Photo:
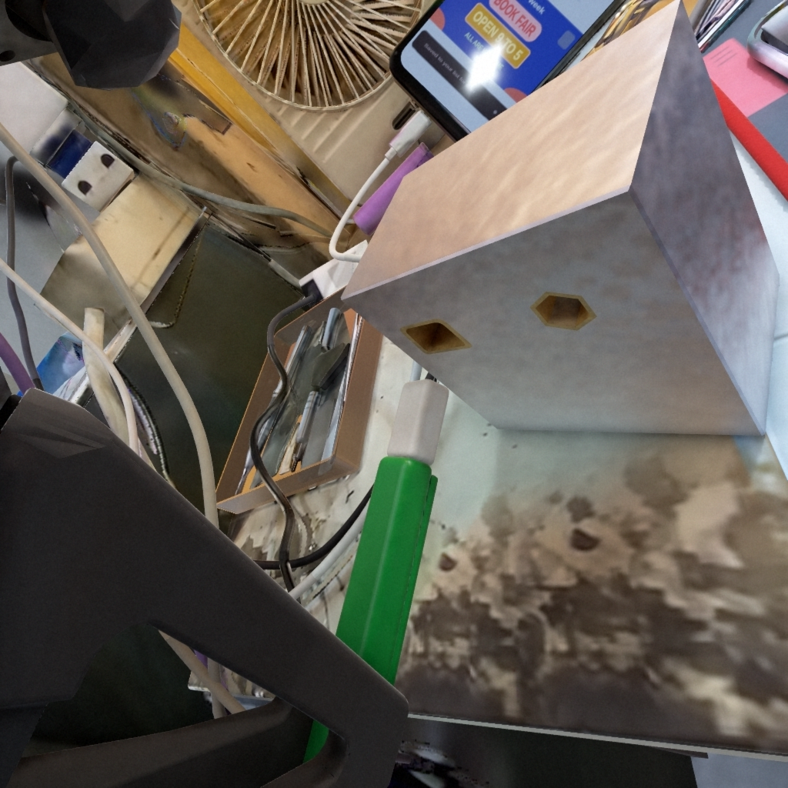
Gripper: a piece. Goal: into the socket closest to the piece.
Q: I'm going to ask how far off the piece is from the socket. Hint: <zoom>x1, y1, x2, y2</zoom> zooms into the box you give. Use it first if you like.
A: <zoom>220, 230, 590, 600</zoom>
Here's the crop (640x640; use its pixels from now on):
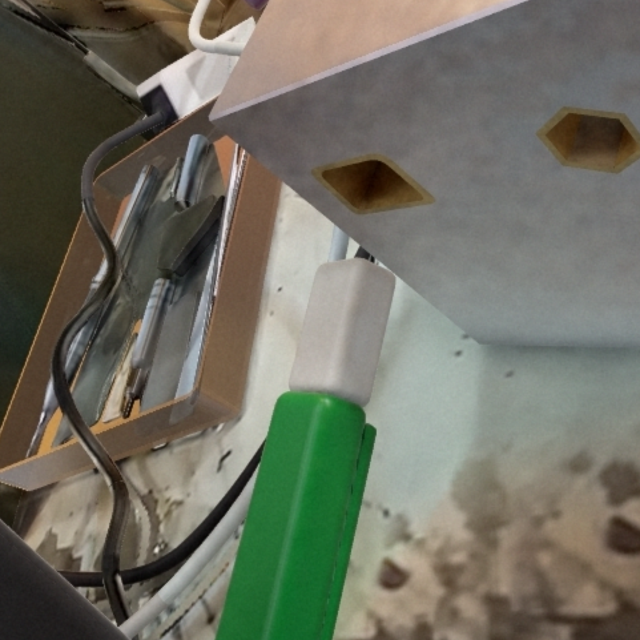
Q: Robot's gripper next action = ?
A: Tilt the piece's tail end 8.6 degrees left and 6.4 degrees to the near side, pivoting on its leading end. Roll it 4.9 degrees clockwise, as seen from its tail end. Move the piece 2.6 mm left and 1.3 mm to the far side. Then push it straight in.
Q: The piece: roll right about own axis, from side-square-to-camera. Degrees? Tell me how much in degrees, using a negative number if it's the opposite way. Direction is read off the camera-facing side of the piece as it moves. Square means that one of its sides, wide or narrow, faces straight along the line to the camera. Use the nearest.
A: 36.0
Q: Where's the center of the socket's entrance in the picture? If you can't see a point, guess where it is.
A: [369, 185]
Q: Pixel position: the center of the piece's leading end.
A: [357, 266]
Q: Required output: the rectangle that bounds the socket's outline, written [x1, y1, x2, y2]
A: [321, 160, 423, 209]
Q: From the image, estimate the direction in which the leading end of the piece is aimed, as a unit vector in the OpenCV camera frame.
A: [0.24, -0.94, 0.24]
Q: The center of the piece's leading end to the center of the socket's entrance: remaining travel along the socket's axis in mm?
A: 12.0 mm
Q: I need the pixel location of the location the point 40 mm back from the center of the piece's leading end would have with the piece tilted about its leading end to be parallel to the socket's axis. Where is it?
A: [230, 581]
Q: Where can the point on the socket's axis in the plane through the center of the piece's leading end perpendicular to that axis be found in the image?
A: [337, 262]
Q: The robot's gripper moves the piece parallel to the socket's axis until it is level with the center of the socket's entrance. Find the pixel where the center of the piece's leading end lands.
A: [389, 188]
